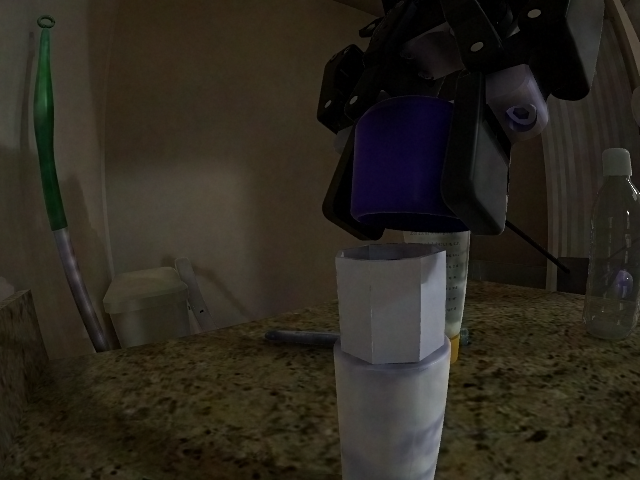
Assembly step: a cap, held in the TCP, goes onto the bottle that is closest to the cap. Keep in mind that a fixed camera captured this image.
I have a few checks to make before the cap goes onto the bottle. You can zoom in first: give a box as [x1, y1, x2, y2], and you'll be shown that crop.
[320, 60, 600, 340]
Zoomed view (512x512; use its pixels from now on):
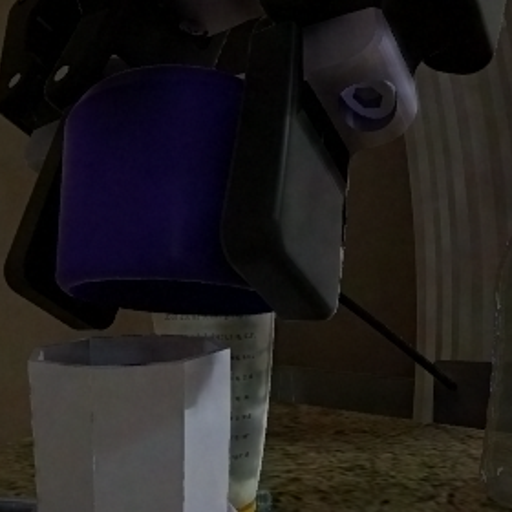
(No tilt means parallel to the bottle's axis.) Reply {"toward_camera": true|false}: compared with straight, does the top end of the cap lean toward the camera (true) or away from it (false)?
{"toward_camera": false}
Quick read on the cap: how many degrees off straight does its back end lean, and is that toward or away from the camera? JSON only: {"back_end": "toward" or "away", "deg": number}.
{"back_end": "away", "deg": 12}
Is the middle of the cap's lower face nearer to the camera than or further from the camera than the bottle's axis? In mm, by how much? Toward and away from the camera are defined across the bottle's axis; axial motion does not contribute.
0.7 mm nearer
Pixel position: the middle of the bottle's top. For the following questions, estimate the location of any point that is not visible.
(126, 348)
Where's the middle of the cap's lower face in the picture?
(176, 301)
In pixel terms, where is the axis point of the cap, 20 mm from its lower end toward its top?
(180, 173)
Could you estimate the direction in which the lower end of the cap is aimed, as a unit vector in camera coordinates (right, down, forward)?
[-0.09, 0.99, -0.07]
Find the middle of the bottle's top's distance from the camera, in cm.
8.7 cm
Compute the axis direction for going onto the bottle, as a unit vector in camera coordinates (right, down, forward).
[0.08, 0.99, 0.11]
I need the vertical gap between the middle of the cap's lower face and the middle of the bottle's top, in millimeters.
6.7
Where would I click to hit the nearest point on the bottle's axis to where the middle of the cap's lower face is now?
(124, 303)
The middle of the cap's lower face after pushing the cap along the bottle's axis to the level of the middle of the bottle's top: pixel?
(178, 346)
